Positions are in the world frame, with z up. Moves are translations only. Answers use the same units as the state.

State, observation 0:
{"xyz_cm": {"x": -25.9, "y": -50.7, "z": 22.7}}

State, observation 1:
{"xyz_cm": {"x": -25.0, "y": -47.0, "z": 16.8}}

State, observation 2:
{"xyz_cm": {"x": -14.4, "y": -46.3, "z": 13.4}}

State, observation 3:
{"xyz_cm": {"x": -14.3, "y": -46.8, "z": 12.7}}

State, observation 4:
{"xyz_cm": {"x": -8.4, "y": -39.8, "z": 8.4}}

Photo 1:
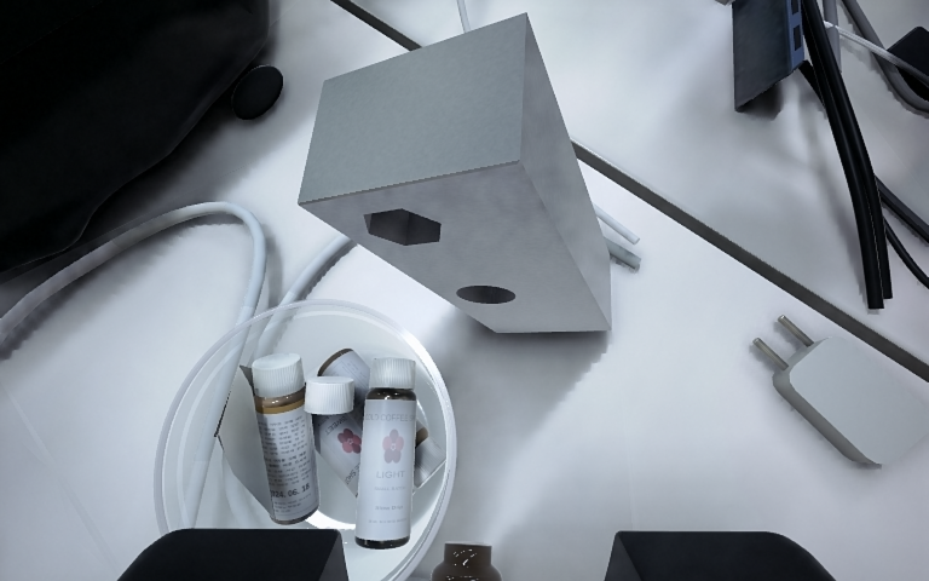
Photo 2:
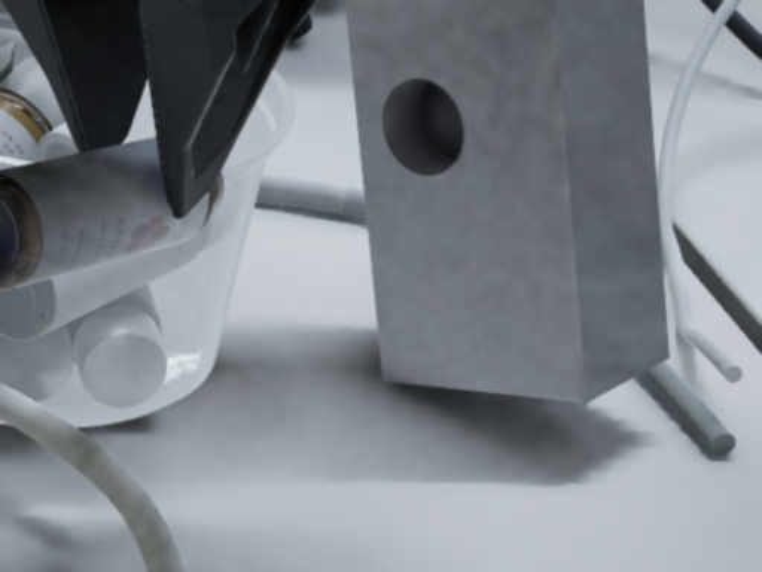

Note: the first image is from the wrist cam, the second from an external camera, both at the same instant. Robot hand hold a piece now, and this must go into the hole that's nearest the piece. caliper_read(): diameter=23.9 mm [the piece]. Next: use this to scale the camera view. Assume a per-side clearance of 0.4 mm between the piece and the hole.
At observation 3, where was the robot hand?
{"x": -14.3, "y": -46.8, "z": 12.7}
